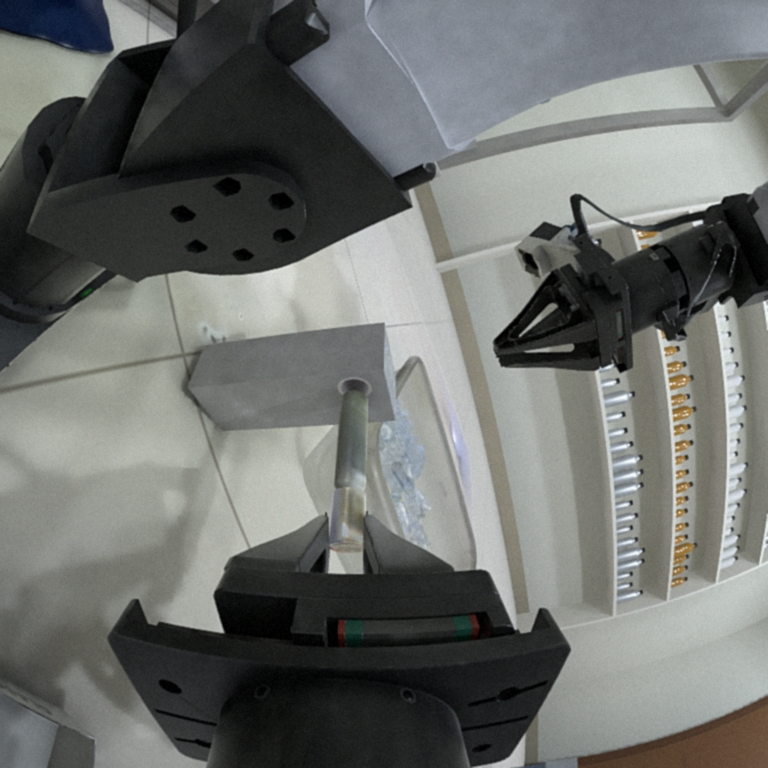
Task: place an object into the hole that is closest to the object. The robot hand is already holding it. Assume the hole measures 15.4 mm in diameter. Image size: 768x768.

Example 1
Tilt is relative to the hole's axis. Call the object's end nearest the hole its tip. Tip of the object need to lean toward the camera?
Yes
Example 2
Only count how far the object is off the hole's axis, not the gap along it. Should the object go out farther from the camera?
No
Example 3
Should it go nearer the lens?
Yes
